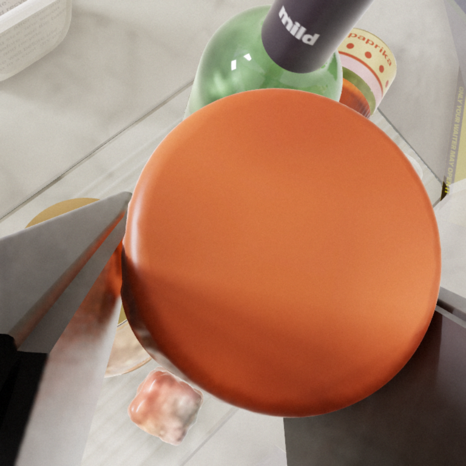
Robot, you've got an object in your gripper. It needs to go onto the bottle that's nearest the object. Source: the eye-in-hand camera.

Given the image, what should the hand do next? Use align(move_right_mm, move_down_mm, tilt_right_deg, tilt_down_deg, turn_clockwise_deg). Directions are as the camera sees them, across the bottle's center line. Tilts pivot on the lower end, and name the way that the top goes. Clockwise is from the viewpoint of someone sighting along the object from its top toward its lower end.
align(-17.0, -3.6, -1, 1, 0)
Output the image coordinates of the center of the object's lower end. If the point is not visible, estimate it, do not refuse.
[228, 276]
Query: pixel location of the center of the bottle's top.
[85, 264]
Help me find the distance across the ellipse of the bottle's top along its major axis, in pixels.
144
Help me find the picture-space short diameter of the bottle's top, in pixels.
136
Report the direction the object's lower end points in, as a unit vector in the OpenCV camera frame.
[-0.23, 0.20, 0.95]
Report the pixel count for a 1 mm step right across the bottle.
7.0
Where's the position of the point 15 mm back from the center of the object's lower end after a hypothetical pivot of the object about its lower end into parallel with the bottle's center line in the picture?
[268, 259]
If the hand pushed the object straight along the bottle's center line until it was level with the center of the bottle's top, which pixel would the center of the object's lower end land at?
[198, 290]
